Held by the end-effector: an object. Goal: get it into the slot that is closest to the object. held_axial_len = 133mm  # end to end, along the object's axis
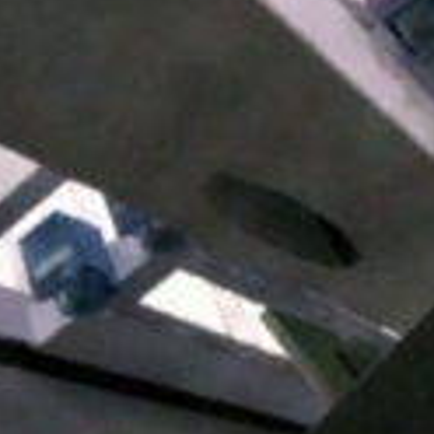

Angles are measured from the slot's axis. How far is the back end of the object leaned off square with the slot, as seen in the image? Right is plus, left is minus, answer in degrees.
11.8°

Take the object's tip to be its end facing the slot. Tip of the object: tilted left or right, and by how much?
Left by 11.8°

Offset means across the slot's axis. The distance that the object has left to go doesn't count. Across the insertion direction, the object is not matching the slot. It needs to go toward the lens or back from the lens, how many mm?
Toward the lens, 9.6 mm.

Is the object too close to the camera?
No.
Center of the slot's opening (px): (290, 227)
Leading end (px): (322, 331)
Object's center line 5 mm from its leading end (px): (345, 360)
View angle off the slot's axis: 57.0 degrees
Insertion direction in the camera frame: [-0.45, -0.73, 0.52]
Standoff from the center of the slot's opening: 10.0 mm
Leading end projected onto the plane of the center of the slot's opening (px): (292, 270)
